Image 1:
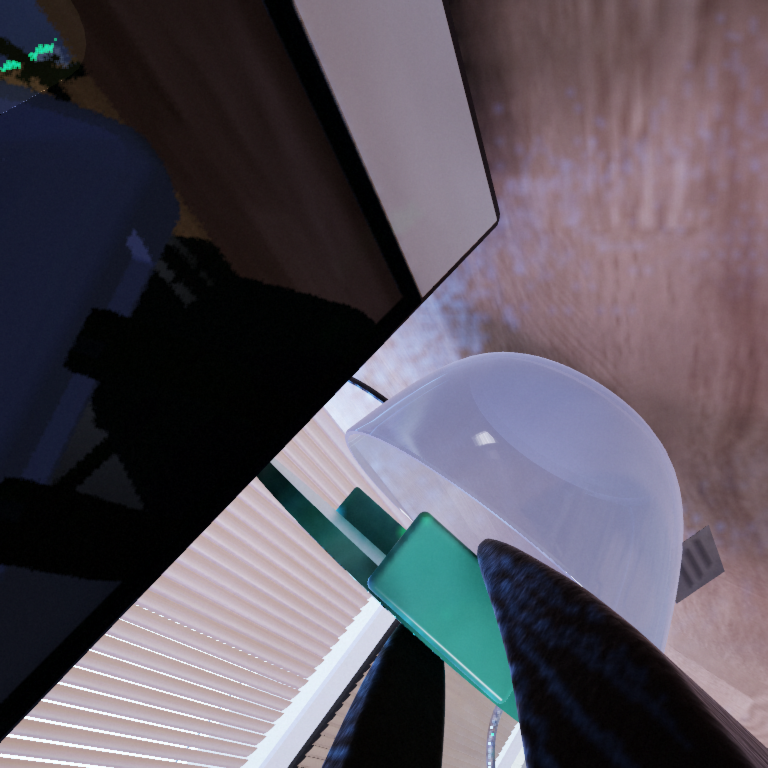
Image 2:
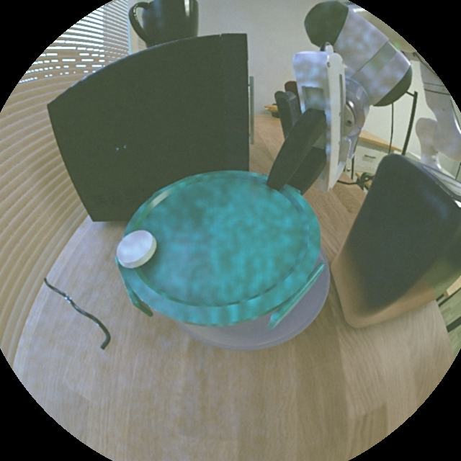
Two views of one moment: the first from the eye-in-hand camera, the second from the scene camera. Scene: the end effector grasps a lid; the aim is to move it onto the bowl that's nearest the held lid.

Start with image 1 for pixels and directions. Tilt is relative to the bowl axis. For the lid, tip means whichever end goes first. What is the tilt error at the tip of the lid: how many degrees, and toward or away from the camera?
3° toward the camera
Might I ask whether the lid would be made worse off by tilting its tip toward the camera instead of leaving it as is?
Yes
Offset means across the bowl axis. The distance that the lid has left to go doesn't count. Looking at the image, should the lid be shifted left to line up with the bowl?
No
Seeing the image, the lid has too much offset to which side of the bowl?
The left
